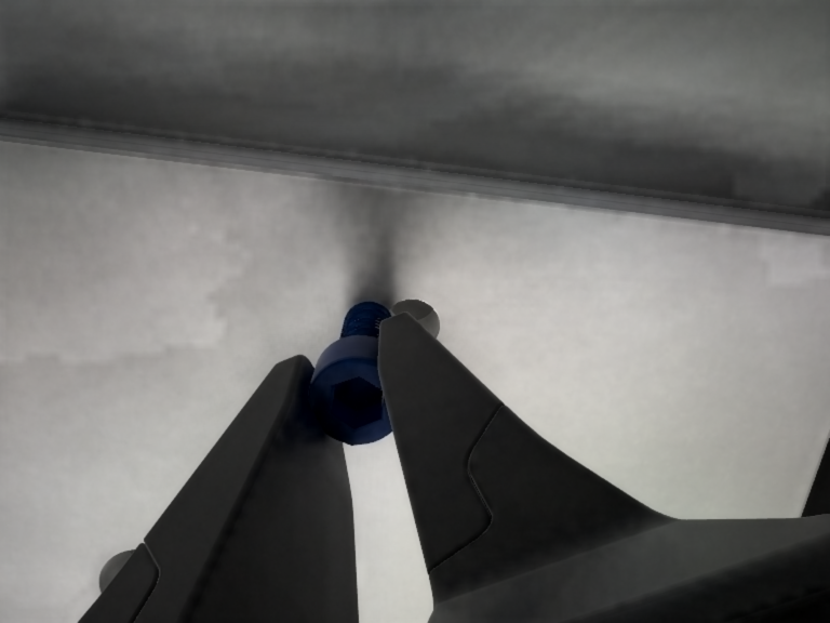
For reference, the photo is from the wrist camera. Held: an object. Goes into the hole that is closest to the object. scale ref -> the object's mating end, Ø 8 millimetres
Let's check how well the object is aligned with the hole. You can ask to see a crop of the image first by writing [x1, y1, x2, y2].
[200, 200, 450, 450]
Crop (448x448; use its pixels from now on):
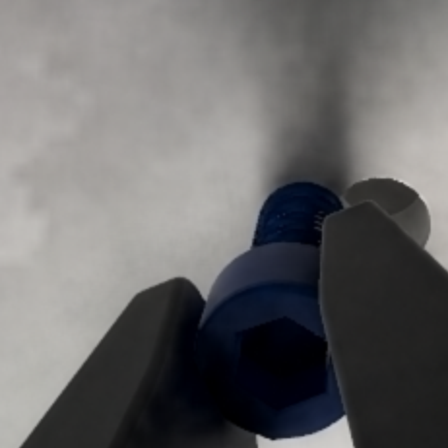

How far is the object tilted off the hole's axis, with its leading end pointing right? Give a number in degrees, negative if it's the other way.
0

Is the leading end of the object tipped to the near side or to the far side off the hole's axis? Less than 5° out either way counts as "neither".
neither

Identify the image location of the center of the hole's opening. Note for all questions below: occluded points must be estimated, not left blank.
[380, 225]

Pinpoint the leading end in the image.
[303, 221]

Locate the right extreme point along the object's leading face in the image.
[347, 224]

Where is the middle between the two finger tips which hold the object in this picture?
[274, 303]

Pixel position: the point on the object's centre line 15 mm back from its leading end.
[292, 288]

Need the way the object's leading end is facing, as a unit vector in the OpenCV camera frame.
[0.00, -0.34, 0.94]

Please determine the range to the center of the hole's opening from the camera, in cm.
12.2 cm

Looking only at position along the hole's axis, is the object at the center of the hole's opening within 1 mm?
yes

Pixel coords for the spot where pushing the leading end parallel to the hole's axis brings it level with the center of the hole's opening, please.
[303, 219]

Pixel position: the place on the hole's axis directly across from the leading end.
[380, 227]

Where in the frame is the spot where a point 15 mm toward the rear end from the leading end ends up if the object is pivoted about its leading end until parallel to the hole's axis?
[293, 289]
